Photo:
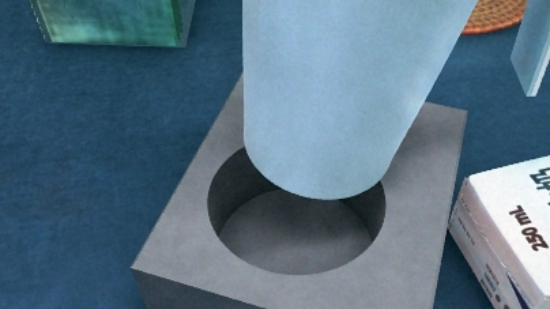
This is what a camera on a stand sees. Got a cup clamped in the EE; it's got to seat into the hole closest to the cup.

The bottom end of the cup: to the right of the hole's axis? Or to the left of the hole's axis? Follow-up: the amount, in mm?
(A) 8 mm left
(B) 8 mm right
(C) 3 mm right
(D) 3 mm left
B
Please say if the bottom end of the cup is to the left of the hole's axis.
no
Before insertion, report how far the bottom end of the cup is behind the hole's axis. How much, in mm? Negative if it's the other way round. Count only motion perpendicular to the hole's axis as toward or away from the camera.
30
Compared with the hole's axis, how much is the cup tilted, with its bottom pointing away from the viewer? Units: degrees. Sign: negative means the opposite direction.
2
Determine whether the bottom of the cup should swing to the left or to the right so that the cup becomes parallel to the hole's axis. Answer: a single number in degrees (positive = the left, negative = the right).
-7
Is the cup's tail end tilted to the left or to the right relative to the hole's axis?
right
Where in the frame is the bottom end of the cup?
(318, 138)
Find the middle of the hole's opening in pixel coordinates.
(296, 197)
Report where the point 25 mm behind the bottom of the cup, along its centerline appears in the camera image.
(328, 97)
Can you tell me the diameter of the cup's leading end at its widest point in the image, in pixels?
150
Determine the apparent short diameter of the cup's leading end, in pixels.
110
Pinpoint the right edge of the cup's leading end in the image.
(391, 148)
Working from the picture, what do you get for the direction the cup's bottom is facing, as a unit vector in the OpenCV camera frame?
[-0.11, 0.58, 0.80]
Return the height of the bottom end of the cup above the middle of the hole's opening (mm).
5
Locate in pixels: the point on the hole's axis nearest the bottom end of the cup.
(296, 190)
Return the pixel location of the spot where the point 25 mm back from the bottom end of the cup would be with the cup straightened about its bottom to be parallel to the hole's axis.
(321, 96)
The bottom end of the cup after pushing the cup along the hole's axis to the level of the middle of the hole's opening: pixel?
(317, 145)
